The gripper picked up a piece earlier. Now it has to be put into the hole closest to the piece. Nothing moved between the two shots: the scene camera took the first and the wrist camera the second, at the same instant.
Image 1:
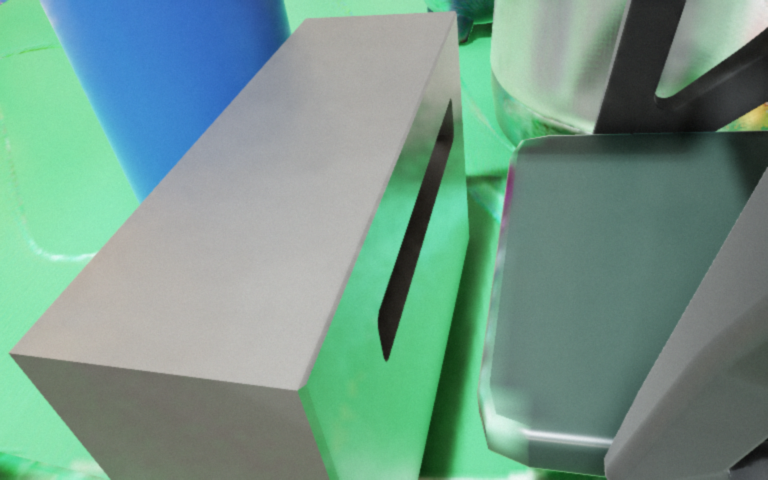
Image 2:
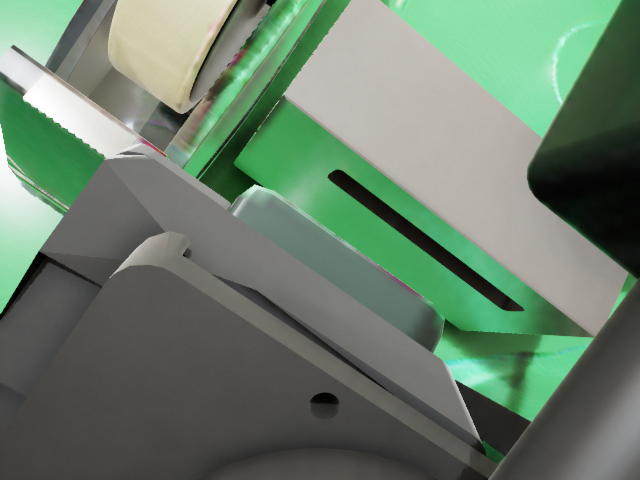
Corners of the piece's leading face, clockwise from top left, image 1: [510, 141], [511, 172], [476, 444], [472, 411]
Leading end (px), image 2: [353, 250]
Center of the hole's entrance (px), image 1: [424, 205]
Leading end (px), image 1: [497, 261]
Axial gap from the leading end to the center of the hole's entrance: 19 mm
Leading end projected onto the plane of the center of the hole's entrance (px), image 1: [401, 255]
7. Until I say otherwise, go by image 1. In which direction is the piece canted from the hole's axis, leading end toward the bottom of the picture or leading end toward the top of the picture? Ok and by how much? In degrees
Down, 2°
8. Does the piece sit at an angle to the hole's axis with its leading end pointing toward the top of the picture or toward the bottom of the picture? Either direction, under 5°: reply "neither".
neither
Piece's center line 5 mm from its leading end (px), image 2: [345, 263]
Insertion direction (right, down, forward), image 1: [-0.96, -0.05, 0.27]
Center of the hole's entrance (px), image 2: [427, 244]
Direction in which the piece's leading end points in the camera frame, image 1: [-0.96, -0.02, 0.28]
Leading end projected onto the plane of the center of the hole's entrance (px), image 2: [381, 203]
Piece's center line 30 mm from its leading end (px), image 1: [668, 267]
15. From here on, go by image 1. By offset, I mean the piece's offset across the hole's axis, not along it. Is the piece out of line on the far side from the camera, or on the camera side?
On the camera side, 21 mm.
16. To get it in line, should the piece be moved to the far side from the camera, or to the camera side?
To the far side from the camera, 21 mm.
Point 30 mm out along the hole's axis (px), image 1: [559, 210]
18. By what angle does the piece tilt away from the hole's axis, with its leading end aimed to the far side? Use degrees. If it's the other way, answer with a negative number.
1
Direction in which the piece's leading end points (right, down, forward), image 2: [0.50, -0.81, 0.30]
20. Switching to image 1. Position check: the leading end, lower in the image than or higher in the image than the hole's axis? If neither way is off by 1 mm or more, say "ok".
Lower
